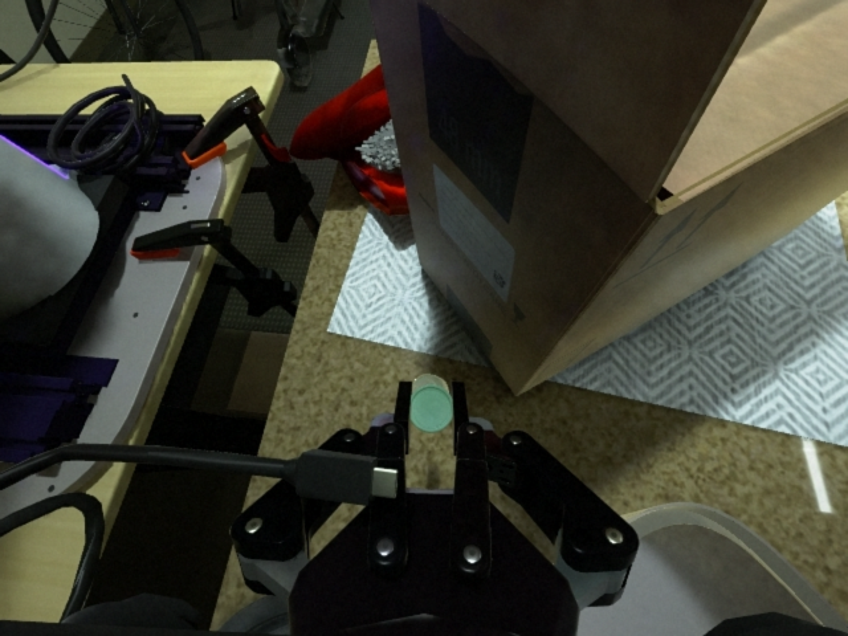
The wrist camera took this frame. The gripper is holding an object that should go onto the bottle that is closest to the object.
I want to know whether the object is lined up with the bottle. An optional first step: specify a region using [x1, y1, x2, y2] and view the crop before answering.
[360, 360, 500, 500]
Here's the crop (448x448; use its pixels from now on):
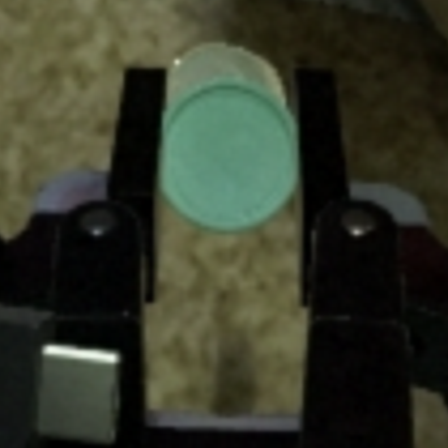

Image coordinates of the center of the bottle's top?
(205, 102)

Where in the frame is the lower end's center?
(226, 163)

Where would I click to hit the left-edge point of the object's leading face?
(159, 163)

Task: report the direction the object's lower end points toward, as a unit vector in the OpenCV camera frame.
[0.01, 0.35, 0.94]

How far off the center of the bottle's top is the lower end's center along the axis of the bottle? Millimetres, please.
Hard to tell when looking along the axis: roughly 11 to 35 mm. A look from the side would settle it.

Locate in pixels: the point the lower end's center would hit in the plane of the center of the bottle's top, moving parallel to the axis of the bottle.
(232, 174)

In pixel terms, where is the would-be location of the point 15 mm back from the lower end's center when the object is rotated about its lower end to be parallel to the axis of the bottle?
(220, 153)

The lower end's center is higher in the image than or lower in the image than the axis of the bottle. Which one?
lower

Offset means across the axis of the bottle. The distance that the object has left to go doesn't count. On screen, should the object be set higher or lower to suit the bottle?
higher

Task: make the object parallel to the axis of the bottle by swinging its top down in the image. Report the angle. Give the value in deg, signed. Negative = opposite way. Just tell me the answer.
-1
